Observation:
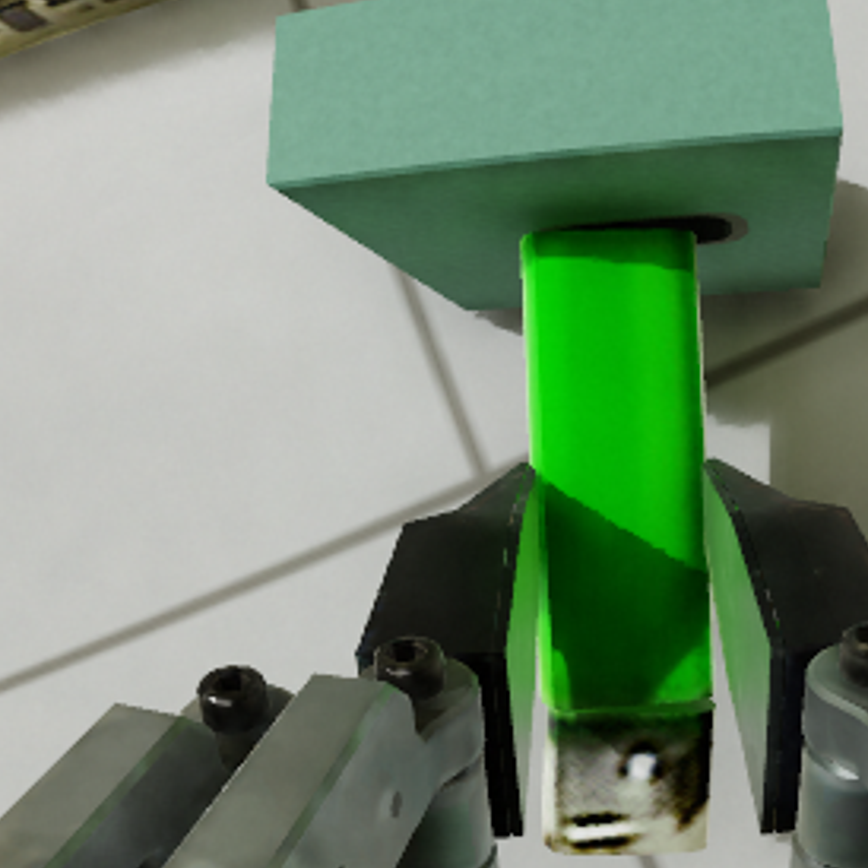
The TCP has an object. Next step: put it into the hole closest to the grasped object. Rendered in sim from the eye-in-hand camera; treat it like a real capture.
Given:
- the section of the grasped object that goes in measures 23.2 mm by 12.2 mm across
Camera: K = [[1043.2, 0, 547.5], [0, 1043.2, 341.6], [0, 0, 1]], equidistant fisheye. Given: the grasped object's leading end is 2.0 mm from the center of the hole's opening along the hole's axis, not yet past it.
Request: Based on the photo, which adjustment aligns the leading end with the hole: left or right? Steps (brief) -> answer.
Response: Leading end at (607, 237), hole at (642, 234)
Gap along the axis ≈ 2.0 mm
Pushed straight in, it lands at (607, 223)
Its miss has a component of 34.4 px left
Scale that way ≈ 7.3 px/mm
Offset = 34.4 / 7.3 = 4.7 mm
Answer: Right
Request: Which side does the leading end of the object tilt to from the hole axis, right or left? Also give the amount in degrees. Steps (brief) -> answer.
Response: Leading end at (607, 237)
50 mm back along its center line: (619, 612)
If it were straight, that would be at (619, 618)
The difference has a component of 0.2 px left
At about 7.66 px/mm, that's 0.2 / 7.66 = 0.0 mm
Its tail end leans asin(0.0 / 50) = 0° that way
Answer: 0°
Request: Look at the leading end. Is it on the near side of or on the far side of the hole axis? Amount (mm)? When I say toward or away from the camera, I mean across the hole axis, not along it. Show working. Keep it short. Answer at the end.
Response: Leading end at (607, 237), hole at (642, 234)
Gap along the axis ≈ 2.0 mm
Pushed straight in, it lands at (607, 223)
Its miss has a component of 12.5 px to the near side
Scale that way ≈ 1.98 px/mm
Offset = 12.5 / 1.98 = 6.3 mm
Answer: 6.3 mm to the near side
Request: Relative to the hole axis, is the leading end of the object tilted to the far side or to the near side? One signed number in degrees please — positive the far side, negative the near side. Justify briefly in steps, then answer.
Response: If it were straight, the object would be seen about 75° from end-on
It's seen about 80° from end-on
Its tail end leans 80 - 75 = 5° to the far side, so its leading end points to the near side
Answer: -5
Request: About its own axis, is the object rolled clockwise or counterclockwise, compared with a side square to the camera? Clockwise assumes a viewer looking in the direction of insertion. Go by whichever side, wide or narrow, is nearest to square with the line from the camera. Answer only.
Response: Clockwise
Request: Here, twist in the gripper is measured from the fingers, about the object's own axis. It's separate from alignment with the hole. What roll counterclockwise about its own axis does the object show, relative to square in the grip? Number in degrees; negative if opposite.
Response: -8
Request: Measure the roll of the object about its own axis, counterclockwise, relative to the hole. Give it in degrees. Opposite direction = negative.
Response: -18
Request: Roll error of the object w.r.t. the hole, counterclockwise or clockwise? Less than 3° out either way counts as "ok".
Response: Clockwise
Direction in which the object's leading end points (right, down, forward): [-0.03, -1.00, 0.07]
